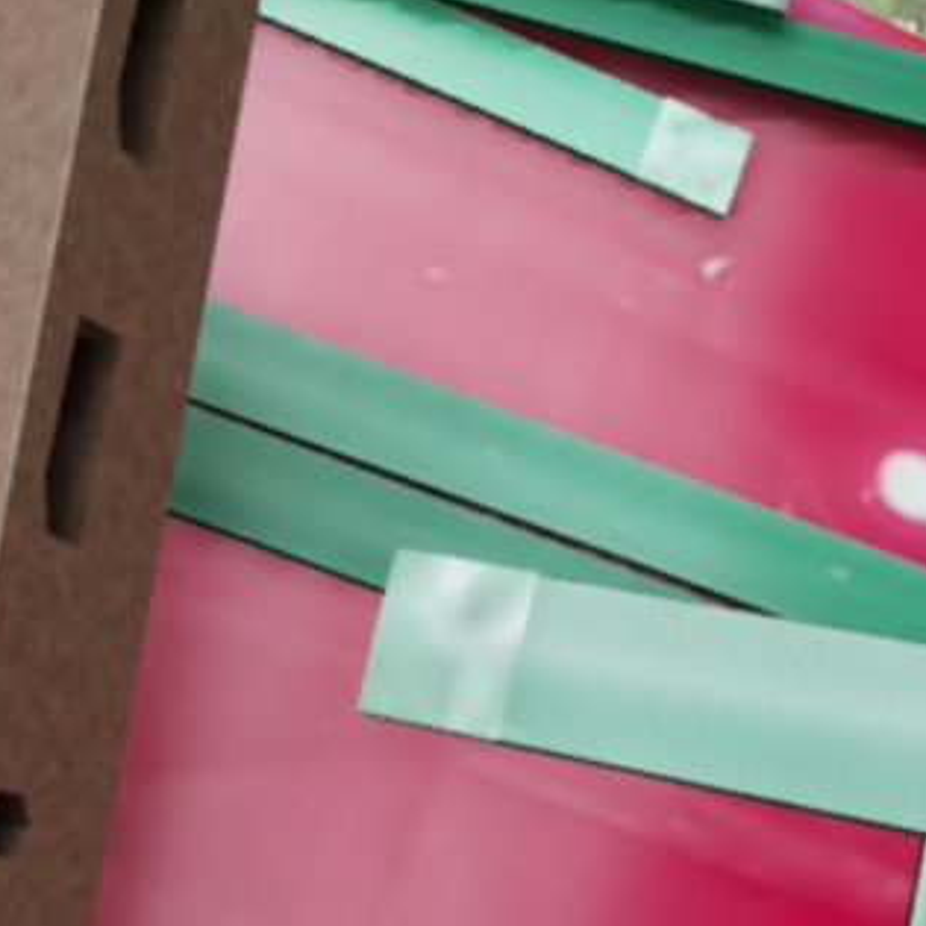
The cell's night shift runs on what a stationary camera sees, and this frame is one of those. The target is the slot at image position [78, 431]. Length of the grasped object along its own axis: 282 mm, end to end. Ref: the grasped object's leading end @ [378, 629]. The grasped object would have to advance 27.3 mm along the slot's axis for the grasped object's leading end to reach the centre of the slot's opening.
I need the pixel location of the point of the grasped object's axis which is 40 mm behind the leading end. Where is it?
[807, 714]
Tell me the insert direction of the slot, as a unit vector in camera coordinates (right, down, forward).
[-0.88, -0.11, 0.46]
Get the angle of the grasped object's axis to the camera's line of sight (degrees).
66°
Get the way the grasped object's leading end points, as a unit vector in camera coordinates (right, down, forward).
[-0.92, -0.21, 0.33]
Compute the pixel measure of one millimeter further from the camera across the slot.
7.4
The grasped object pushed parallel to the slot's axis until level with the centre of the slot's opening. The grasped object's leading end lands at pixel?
[144, 612]
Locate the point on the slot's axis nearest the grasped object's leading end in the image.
[325, 433]
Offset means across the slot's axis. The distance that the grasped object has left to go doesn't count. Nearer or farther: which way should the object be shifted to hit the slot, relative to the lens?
Nearer
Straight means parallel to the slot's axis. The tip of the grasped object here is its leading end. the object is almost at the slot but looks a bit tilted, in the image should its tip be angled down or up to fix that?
its tip should be angled down.
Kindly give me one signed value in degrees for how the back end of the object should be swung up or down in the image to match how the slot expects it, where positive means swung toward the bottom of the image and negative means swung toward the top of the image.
-7°
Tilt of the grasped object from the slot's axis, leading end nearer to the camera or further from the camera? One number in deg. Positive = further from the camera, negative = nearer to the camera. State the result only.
-7
